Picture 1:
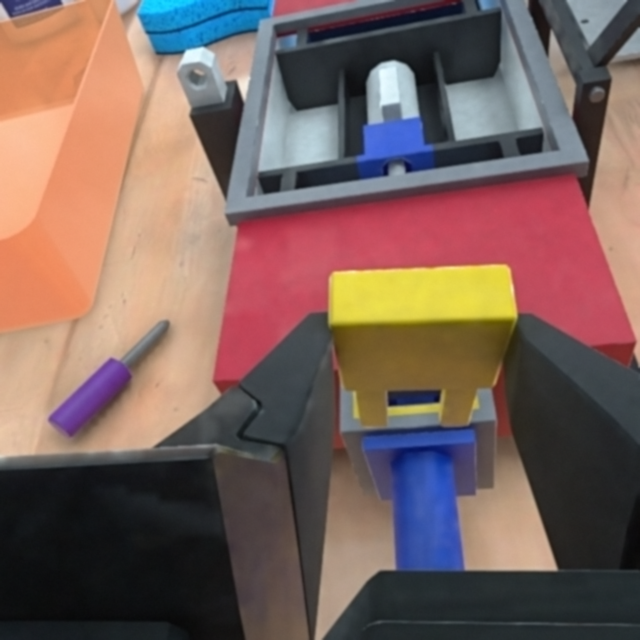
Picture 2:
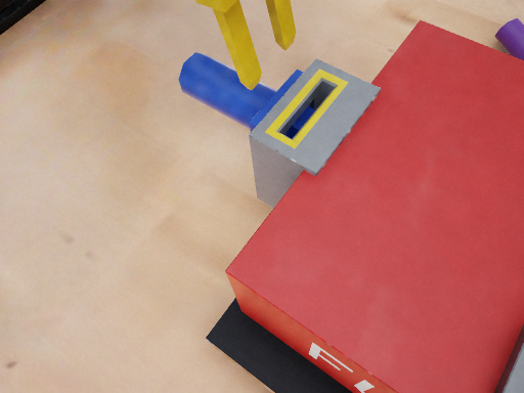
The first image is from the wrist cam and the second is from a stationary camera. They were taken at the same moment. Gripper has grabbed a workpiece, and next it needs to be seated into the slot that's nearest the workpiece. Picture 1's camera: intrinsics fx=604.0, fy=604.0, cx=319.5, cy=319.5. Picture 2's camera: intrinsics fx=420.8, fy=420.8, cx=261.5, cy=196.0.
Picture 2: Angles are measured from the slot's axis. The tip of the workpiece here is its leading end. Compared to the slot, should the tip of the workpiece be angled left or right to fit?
Left.
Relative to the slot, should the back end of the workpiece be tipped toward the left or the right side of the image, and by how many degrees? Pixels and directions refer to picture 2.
Toward the right side, 10 degrees
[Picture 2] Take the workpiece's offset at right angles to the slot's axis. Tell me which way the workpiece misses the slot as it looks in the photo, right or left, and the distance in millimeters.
Left, 12.4 millimeters
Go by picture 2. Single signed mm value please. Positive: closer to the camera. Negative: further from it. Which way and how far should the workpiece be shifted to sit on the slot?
8.5
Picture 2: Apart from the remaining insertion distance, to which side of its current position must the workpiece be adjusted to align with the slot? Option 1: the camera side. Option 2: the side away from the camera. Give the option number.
1
